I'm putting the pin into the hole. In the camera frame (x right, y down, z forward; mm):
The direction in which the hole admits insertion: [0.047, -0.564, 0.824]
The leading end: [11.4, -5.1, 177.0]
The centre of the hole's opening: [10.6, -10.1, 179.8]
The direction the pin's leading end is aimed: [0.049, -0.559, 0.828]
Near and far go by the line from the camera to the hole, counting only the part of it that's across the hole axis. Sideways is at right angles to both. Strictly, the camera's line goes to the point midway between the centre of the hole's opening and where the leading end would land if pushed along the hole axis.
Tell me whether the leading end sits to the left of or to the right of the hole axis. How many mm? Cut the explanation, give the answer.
0.9 mm right
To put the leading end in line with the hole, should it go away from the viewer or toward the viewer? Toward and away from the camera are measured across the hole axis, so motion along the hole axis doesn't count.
toward
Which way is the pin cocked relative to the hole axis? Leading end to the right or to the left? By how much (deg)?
0 degrees
